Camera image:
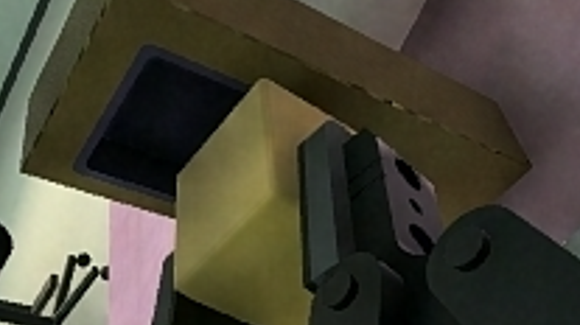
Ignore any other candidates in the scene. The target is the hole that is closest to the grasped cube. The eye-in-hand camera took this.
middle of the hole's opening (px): [188, 140]
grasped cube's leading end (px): [279, 161]
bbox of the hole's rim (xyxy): [83, 53, 295, 211]
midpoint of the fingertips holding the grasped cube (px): [281, 238]
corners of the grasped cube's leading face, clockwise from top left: [261, 71], [386, 147], [294, 234], [174, 175]
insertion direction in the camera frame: [-0.14, -0.73, 0.67]
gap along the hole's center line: 6 mm
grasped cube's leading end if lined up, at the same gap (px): [190, 160]
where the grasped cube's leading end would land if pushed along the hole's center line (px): [275, 141]
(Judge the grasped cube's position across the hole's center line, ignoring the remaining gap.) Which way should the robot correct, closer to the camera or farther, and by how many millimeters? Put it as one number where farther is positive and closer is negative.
-4 mm
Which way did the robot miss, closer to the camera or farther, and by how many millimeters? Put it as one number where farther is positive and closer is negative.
+4 mm
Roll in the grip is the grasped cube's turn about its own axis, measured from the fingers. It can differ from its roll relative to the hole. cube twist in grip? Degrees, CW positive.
-7°
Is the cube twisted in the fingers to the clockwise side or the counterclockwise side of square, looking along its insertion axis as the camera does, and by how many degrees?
the counterclockwise side, 7 degrees
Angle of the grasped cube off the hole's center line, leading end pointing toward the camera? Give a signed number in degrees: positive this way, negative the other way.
-4
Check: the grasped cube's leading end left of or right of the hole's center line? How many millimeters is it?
right, 18 mm
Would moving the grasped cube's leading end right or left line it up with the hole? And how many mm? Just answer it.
left, 18 mm
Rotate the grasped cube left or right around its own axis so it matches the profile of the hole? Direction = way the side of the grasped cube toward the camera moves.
left
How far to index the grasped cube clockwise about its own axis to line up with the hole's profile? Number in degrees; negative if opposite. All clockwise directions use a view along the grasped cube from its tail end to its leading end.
-4
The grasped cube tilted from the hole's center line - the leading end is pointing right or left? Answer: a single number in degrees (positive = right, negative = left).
+5
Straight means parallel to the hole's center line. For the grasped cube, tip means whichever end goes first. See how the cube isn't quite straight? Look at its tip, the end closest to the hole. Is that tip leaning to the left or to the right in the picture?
Right
